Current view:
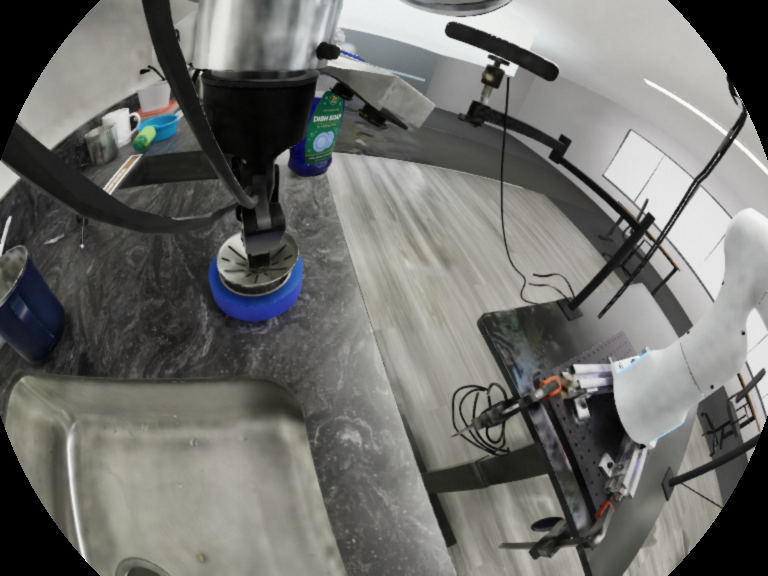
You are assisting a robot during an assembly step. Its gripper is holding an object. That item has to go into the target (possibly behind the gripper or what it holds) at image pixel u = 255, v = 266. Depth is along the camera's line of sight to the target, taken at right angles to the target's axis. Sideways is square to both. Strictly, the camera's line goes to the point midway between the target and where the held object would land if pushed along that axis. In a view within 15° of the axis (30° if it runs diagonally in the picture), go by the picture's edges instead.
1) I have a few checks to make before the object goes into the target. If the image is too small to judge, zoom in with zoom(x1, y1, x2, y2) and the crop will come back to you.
zoom(190, 190, 350, 350)
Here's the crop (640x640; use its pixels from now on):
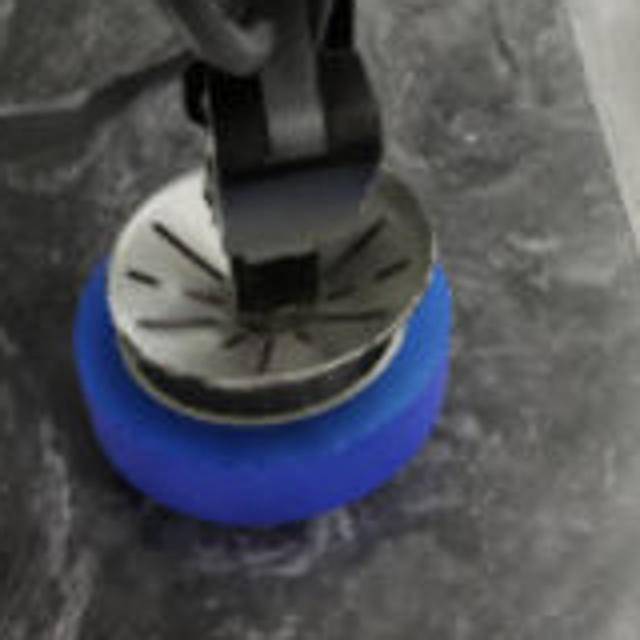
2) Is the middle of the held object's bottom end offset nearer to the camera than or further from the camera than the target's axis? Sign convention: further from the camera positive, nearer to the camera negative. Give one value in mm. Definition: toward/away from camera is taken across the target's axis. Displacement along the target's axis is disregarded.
-7.1
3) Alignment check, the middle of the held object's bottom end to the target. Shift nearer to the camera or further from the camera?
further
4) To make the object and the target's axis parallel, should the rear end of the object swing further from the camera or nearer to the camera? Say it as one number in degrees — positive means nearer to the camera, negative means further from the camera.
-1
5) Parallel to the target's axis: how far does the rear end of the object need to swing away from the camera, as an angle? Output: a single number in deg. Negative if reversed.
1
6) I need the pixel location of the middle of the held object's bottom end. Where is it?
[276, 300]
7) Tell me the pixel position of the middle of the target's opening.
[261, 306]
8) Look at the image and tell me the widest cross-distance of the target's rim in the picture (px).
277 px
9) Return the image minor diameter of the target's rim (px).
203 px
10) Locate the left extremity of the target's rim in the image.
[123, 321]
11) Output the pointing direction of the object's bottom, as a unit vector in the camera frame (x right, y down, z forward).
[-0.21, 0.63, 0.75]
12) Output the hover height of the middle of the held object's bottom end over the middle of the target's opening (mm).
8.9 mm
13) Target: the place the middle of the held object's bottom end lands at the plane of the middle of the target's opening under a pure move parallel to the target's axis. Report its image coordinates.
[278, 324]
